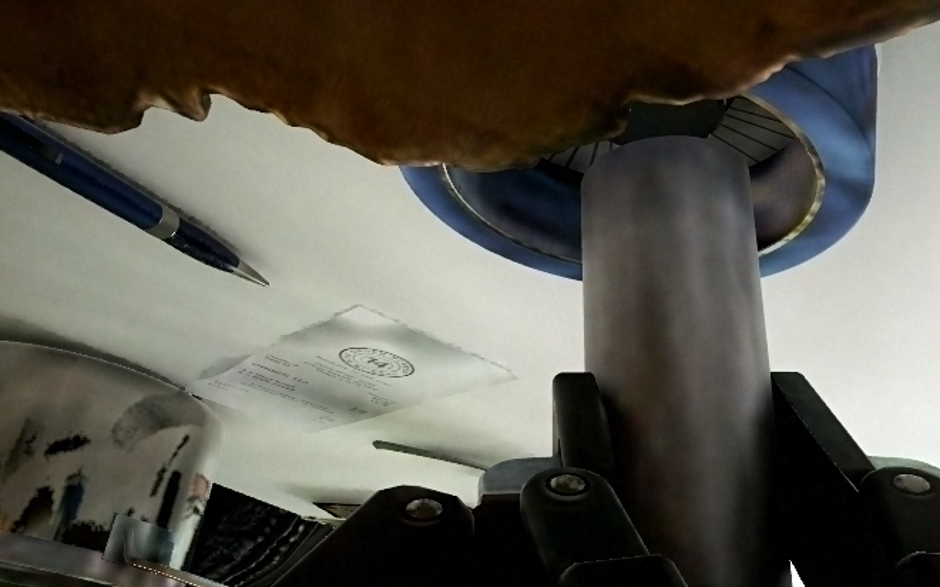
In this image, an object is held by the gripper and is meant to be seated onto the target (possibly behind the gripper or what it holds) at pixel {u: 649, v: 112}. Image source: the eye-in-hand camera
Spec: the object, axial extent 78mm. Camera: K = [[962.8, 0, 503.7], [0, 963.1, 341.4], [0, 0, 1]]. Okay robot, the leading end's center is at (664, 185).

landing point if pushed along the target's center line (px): (674, 98)
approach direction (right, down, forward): [0.16, -0.92, 0.37]
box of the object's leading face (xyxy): [580, 135, 748, 228]

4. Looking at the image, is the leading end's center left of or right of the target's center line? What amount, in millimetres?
right, 4.5 mm

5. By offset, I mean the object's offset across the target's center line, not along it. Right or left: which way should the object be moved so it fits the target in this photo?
left
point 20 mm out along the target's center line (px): (638, 197)
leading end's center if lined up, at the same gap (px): (638, 197)
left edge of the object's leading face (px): (580, 187)

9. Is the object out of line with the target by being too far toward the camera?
Yes

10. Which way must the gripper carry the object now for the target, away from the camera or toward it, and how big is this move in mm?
Away from the camera, 5.3 mm.

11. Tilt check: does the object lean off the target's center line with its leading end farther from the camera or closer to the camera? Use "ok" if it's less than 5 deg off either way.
ok

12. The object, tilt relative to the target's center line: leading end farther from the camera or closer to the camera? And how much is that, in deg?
farther, 1 deg
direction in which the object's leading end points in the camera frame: [0.01, -0.91, 0.41]

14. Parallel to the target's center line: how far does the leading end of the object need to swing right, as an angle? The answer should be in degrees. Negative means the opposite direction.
9
